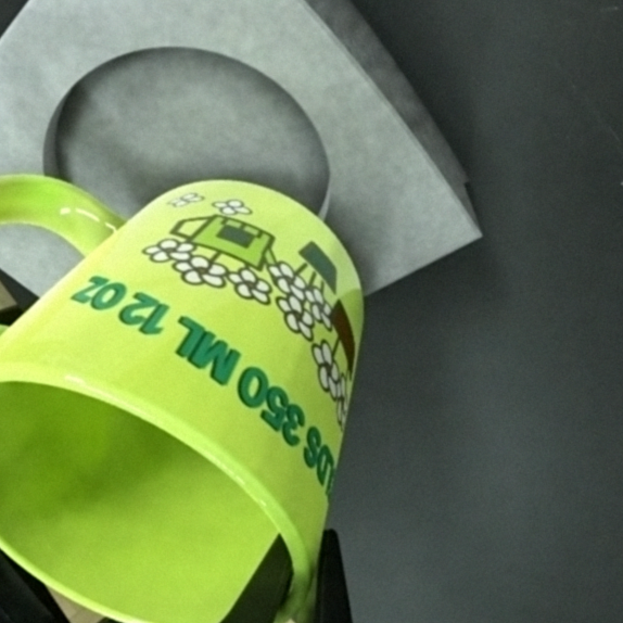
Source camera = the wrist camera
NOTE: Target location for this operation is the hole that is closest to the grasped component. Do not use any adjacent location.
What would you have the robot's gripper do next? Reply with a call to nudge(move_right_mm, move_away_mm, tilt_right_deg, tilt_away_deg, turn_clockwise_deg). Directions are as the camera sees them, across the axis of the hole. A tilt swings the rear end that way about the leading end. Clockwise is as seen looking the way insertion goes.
nudge(-25.5, -30.7, 12, 10, 0)
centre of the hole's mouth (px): (180, 187)
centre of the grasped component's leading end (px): (235, 301)
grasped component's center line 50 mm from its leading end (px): (179, 398)
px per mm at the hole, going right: 3.3
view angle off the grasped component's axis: 35°
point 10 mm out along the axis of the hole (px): (173, 205)
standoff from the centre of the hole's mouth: 11.2 mm
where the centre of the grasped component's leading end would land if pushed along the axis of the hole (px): (239, 278)
